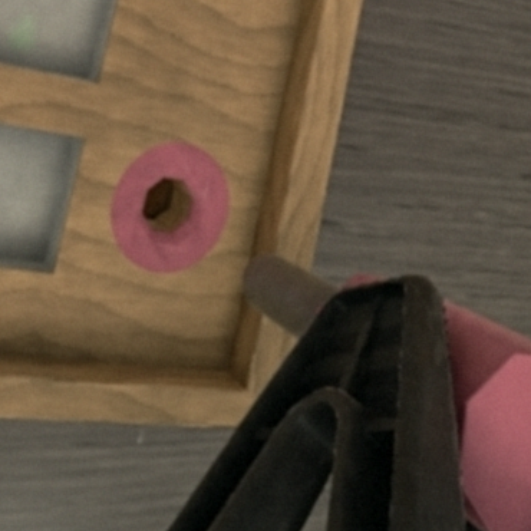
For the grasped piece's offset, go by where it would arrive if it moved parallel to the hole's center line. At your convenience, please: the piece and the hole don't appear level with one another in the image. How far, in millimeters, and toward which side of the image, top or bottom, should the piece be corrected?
Toward the top, 4 mm

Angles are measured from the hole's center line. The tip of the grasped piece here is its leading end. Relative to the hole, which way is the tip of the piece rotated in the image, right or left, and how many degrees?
Right, 4 degrees

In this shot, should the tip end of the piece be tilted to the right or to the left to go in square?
It should be tilted to the left.

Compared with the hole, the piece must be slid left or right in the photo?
Left

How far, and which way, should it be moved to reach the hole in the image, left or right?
3 mm left

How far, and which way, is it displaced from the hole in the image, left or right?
3 mm right

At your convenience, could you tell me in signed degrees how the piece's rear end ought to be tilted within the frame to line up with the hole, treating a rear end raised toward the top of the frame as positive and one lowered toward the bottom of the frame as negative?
-4°

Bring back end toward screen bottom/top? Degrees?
Toward screen bottom, 4°
